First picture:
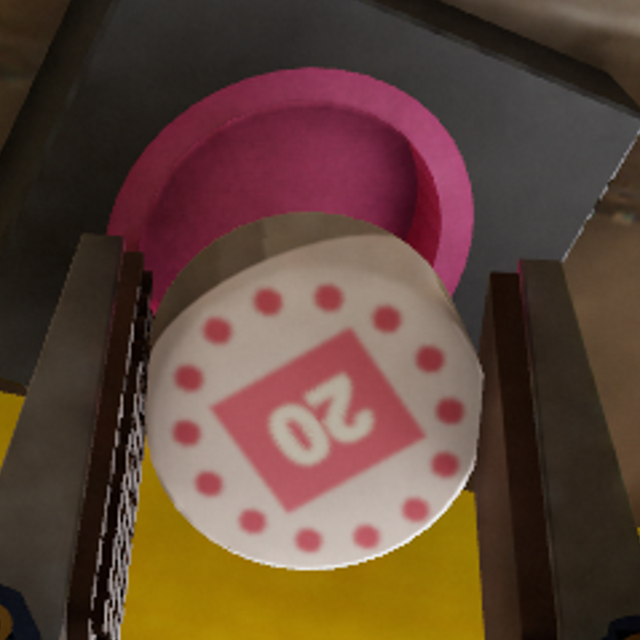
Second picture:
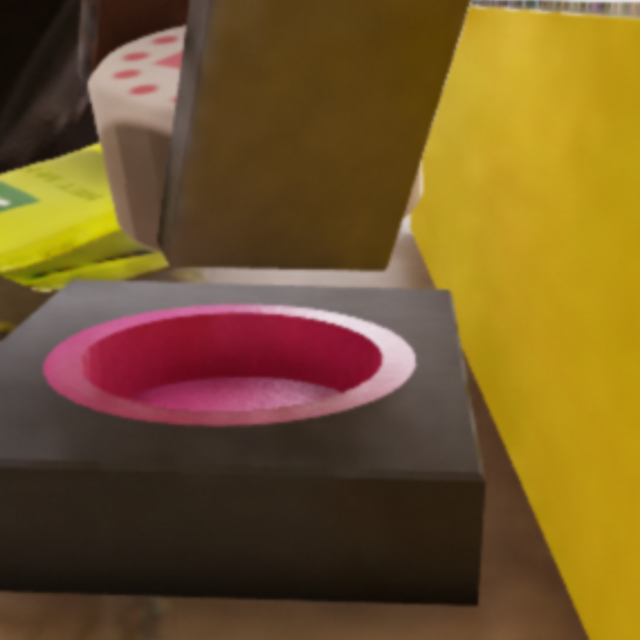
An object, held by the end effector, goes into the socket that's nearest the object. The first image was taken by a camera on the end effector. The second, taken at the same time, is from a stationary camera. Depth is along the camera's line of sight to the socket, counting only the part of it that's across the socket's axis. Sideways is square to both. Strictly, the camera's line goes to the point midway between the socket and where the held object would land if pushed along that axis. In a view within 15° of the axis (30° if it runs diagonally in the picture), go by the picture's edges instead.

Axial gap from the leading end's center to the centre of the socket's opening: 20.2 mm
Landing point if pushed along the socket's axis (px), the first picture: (261, 275)
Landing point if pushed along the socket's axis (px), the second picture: (272, 360)
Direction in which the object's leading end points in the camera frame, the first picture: [-0.09, -0.38, 0.92]
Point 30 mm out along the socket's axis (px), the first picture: (364, 378)
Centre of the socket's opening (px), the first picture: (292, 244)

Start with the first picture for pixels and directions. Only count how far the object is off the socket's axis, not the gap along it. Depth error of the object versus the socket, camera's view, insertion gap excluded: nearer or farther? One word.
farther

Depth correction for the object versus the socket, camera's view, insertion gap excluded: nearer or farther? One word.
nearer
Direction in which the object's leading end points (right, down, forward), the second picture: [0.05, 0.84, 0.54]
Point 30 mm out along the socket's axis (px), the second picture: (227, 102)

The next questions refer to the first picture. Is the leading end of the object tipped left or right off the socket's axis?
Right

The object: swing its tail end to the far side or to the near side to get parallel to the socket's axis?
Far side

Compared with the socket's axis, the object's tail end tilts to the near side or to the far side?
Near side
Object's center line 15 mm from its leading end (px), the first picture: (317, 419)
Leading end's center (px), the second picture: (270, 193)

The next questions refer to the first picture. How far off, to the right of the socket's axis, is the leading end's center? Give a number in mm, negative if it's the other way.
-4.8

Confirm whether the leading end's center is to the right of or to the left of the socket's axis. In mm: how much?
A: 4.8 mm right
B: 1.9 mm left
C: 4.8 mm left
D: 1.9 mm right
C
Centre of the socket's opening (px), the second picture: (233, 355)
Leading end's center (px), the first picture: (305, 363)
